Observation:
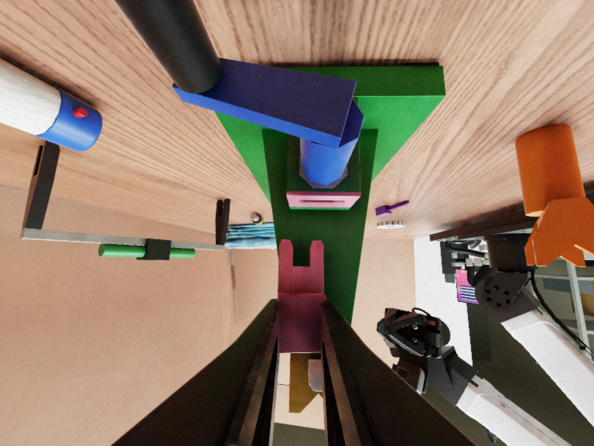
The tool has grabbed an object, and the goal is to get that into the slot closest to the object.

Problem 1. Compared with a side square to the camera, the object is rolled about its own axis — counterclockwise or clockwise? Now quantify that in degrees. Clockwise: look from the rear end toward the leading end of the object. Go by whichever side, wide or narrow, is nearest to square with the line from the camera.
7° clockwise
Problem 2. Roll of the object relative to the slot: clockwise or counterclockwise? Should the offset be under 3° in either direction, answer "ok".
clockwise
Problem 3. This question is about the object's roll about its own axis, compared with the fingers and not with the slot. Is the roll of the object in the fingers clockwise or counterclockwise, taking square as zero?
clockwise
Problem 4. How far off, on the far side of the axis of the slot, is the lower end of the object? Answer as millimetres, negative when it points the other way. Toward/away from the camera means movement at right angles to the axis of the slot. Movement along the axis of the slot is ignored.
-1.1
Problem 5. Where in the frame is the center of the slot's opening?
(321, 202)
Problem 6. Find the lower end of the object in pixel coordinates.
(301, 240)
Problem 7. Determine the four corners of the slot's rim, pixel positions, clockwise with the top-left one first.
(299, 200), (344, 200), (342, 203), (299, 203)
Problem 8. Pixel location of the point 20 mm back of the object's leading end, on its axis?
(300, 285)
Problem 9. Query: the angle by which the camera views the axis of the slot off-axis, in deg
75
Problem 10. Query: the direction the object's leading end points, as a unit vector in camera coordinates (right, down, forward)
[0.02, -0.98, 0.17]
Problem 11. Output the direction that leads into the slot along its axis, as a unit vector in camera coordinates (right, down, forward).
[0.02, -0.99, 0.16]
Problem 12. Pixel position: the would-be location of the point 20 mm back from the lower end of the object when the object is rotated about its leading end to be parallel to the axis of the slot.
(300, 285)
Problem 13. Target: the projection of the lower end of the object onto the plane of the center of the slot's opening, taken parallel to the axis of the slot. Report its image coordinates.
(301, 201)
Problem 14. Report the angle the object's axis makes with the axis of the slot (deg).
0
